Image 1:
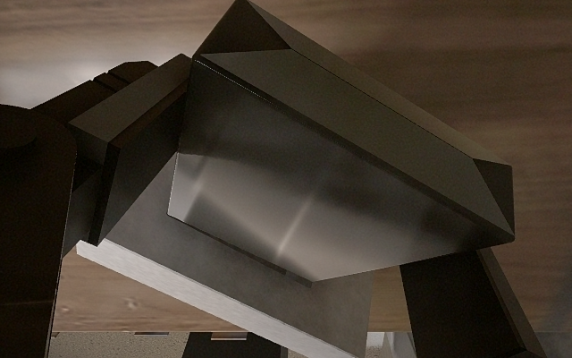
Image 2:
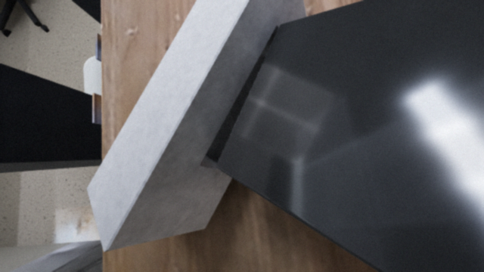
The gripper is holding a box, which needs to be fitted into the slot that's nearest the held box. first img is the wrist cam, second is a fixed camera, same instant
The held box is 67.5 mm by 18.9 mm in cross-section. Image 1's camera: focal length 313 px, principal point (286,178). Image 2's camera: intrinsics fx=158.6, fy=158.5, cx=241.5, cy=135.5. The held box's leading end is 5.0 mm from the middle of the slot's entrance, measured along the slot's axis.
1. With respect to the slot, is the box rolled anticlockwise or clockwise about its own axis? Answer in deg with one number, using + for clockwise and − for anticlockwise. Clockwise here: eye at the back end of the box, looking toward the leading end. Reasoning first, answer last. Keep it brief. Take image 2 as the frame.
Across its leading end, its midline runs from (228,170) to (286,40)
Matched to the slot, that would run from (228,170) to (286,41)
So it's rolled about 1° anticlockwise
=> -1
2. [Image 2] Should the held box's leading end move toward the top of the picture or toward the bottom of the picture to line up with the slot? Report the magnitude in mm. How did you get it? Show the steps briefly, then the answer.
Leading end at (258,102), slot at (250,105)
Gap along the axis ≈ 5.0 mm
Pushed straight in, it lands at (250,100)
Its miss has a component of 4.8 px toward the top of the picture
Scale that way ≈ 2.1 px/mm
Offset = 4.8 / 2.1 = 2.3 mm
=> down, 2.3 mm
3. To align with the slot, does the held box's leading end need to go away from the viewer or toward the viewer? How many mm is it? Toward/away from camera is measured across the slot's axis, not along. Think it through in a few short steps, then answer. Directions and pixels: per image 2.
Image 2: leading end at (258,102), slot at (250,105)
Image 1: leading end at (251,230), slot at (251,231)
Let g be the gap along the axis, d the offset away from image 2's camera, and s the offset downward in image 2
s ≈ -2.3 mm
In image 2 it looks 3.1 mm out along the axis: 0.8 g + 0.6 d + 0.01 s = 3.1
In image 1 it looks -0.6 mm across the axis (down is positive): -0.73 d + 0.69 s = -0.6
Solving: g = 4.9 mm, d = -1.4 mm
=> away, 1.4 mm
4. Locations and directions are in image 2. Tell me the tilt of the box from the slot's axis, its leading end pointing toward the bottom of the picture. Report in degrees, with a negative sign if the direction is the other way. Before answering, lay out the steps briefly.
Leading end at (258,102)
50 mm back along its center line: (413,121)
If it were straight, that would be at (400,145)
The difference has a component of 26.0 px toward the top of the picture
At about 4.07 px/mm, that's 26.0 / 4.07 = 6.4 mm
Its back end leans asin(6.4 / 50) = 7° that way, so its leading end points toward the bottom of the picture
=> 7
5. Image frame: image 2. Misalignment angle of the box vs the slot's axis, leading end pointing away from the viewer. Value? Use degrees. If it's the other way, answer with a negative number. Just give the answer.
6
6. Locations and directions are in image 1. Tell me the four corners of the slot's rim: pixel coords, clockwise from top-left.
(191,172), (321,245), (310,289), (165,214)
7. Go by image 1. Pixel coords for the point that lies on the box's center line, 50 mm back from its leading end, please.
(298,190)
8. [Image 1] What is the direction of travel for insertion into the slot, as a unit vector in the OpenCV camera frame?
[-0.49, 0.43, 0.76]
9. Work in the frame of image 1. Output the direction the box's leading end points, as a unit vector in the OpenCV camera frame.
[-0.37, 0.37, 0.85]
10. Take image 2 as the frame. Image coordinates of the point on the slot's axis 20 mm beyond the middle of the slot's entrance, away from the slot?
(287,117)
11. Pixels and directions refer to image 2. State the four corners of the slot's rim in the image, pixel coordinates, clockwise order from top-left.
(277,24), (290,59), (229,172), (199,165)
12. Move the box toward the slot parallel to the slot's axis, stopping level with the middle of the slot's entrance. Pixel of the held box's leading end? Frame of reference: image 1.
(246,233)
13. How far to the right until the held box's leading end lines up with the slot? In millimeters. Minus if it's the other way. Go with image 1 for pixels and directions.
2.3
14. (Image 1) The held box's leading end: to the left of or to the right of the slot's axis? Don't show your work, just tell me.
left
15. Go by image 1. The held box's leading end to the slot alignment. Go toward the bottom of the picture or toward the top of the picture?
up
